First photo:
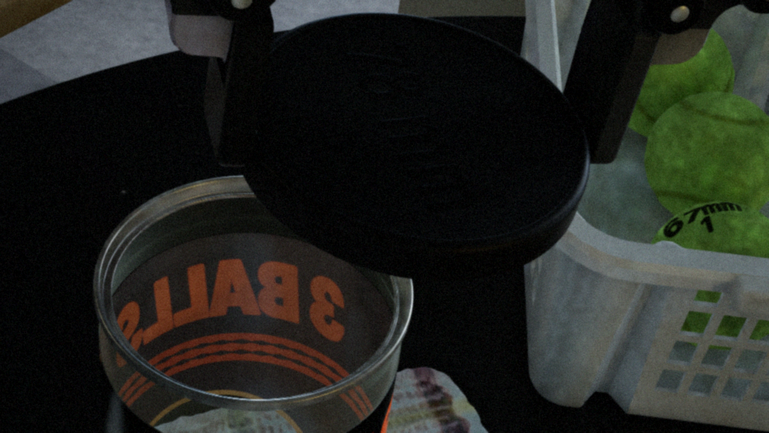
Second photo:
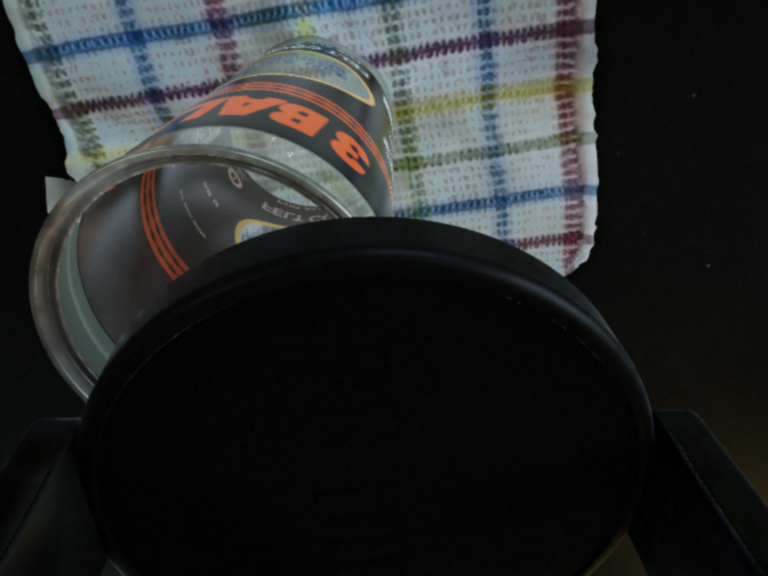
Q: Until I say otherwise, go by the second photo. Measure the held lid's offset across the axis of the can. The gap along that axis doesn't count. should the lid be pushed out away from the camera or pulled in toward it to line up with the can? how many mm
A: pushed out away from the camera, 9 mm
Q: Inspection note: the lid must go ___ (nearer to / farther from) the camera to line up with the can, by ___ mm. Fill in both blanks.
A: Farther from, 9 mm
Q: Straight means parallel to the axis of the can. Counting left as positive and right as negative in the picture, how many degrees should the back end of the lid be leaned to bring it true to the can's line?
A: 4°
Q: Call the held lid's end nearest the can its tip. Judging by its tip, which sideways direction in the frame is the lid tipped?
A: Left
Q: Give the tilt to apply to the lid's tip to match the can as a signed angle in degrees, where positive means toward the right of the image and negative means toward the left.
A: +4°
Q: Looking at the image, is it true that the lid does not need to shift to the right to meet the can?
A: Yes
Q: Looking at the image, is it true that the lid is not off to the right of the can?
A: No
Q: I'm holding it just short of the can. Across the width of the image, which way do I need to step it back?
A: To the left.
